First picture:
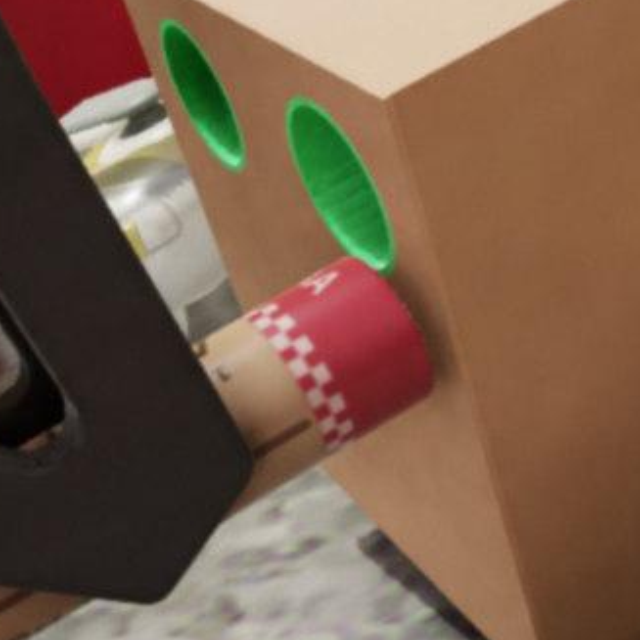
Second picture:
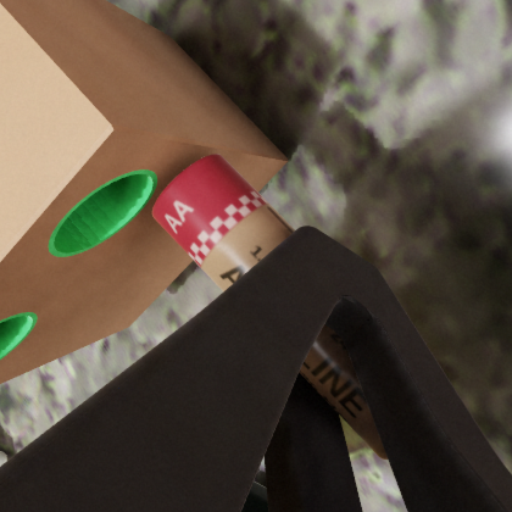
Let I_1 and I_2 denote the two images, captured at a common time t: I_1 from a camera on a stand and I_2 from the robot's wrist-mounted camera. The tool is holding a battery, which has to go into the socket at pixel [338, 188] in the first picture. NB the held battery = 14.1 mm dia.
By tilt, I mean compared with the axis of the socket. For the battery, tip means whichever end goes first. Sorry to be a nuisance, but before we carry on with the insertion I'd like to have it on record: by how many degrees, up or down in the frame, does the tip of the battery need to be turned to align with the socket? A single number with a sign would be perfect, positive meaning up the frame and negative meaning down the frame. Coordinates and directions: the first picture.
-2°
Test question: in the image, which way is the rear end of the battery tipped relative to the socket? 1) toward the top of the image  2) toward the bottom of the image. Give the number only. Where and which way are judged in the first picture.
2
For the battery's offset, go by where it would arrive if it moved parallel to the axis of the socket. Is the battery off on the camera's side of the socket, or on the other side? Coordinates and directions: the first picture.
the camera's side
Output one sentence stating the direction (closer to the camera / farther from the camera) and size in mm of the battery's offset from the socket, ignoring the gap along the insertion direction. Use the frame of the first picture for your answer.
The battery is 1.8 mm closer to the camera.
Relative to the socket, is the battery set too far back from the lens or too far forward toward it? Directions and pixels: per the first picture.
Too far forward toward the lens, 1.8 mm.
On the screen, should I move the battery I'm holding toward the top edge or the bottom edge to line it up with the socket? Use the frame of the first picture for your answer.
top
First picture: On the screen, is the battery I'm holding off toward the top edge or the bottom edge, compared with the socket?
bottom
